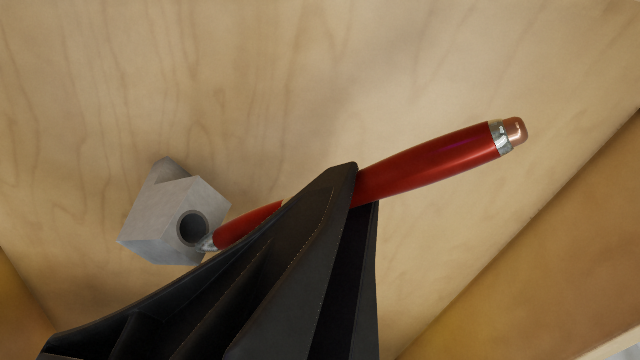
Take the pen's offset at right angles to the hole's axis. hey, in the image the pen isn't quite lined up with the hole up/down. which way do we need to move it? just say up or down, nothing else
up
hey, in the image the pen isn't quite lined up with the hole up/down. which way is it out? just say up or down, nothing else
down
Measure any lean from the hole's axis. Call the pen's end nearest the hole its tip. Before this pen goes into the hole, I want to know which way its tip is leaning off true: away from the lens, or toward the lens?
Toward the lens
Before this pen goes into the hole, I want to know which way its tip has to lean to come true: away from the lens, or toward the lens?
Away from the lens
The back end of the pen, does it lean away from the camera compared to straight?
Yes
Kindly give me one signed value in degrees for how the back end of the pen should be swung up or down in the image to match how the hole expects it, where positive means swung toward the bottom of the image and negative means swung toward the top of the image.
+13°
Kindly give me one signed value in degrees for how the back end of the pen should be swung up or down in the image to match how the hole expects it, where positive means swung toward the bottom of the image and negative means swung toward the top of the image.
+13°
